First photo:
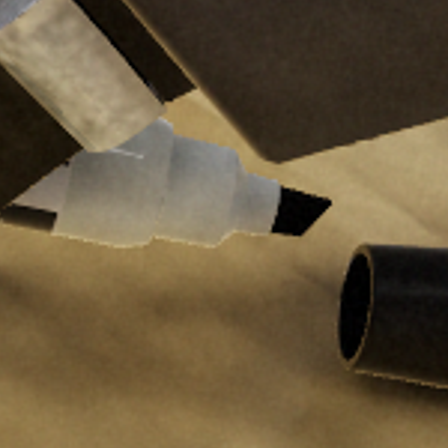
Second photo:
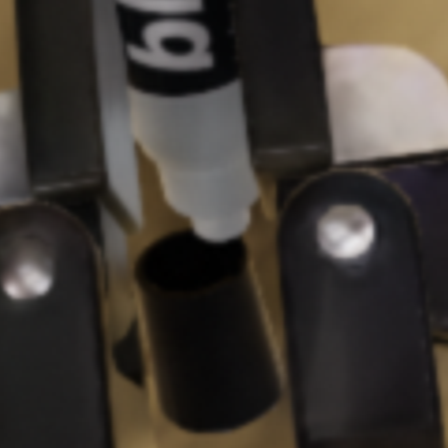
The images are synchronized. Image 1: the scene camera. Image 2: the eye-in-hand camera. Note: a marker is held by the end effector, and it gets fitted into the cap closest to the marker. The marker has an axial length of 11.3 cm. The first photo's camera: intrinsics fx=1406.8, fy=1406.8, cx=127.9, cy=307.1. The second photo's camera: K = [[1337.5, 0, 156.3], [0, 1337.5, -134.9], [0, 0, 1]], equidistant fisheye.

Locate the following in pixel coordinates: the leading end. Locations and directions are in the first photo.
[327, 213]
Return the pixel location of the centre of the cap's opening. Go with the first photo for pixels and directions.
[354, 306]
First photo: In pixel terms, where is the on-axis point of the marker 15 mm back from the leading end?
[206, 187]
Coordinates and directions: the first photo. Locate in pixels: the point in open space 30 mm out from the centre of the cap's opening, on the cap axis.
[107, 276]
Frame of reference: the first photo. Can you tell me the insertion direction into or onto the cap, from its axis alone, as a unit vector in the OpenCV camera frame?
[0.99, 0.12, 0.11]
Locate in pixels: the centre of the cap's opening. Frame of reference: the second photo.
[190, 260]
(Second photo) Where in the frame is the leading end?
[230, 268]
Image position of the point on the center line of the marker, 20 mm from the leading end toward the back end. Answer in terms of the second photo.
[207, 142]
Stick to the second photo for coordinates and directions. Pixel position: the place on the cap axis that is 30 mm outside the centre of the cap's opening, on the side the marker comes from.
[146, 67]
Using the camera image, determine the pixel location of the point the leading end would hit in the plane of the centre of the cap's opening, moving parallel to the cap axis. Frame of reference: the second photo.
[236, 296]
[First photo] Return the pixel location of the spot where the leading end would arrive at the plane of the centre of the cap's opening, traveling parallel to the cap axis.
[365, 217]
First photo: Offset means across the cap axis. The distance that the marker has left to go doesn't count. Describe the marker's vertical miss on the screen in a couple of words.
Too far up
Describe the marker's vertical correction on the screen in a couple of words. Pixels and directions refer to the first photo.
Move it down
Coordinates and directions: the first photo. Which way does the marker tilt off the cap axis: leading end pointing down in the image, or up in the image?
down
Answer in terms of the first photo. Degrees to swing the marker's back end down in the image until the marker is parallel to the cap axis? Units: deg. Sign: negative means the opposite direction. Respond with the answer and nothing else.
5
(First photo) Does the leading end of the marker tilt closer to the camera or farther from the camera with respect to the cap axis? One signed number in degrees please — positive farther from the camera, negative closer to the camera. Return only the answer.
1
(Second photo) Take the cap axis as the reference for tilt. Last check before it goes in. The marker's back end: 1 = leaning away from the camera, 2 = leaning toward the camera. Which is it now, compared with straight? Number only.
2
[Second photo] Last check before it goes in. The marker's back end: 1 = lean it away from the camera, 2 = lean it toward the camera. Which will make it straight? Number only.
1
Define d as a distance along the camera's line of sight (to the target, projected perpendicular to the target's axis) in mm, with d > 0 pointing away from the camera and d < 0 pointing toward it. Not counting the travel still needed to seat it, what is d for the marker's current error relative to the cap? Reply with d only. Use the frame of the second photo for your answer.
-9.6
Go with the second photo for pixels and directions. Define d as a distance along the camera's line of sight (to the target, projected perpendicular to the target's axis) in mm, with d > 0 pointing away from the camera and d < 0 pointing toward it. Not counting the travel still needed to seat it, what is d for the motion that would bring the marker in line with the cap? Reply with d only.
9.6
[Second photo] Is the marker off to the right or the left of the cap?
It's off to the right.
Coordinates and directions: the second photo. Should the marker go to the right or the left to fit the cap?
It should go to the left.
